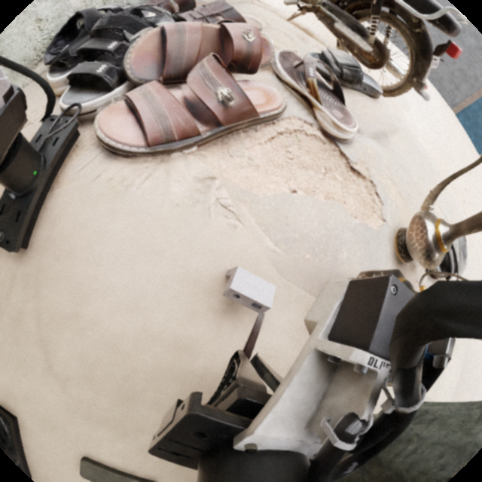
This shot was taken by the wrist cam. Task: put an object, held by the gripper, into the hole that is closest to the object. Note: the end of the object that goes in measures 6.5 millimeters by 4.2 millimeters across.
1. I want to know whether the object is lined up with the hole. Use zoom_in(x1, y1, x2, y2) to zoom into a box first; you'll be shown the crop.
zoom_in(230, 260, 330, 360)
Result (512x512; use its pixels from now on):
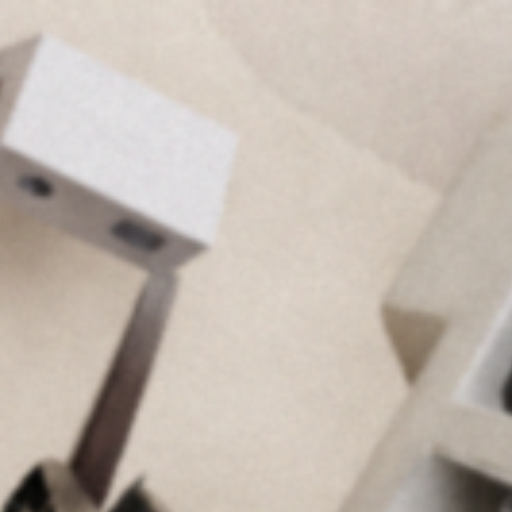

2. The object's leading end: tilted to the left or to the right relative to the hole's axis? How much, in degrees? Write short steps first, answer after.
Leading end at (167, 270)
30 mm back along its center line: (108, 423)
If it were straight, that would be at (126, 419)
The difference has a component of 15.9 px to the left
At about 5.86 px/mm, that's 15.9 / 5.86 = 2.7 mm
Its rear end leans asin(2.7 / 30) = 5° that way, so its leading end points to the right
So: 5° right

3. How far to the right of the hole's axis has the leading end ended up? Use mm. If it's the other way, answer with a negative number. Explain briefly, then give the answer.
Leading end at (167, 270), hole at (137, 236)
Gap along the axis ≈ 6.4 mm
Pushed straight in, it lands at (174, 240)
Its miss has a component of 36.8 px to the right
Scale that way ≈ 5.4 px/mm
Offset = 36.8 / 5.4 = 6.8 mm
So: +6.8

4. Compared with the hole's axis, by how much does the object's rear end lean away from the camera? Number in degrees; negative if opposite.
+13

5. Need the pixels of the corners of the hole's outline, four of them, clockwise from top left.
(105, 232), (124, 217), (170, 240), (150, 254)

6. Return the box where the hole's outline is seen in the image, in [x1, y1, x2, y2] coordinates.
[105, 217, 170, 254]

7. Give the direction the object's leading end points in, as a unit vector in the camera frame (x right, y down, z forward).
[0.37, -0.78, 0.51]

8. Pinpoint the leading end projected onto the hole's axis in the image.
(129, 265)

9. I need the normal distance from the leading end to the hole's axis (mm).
7.1
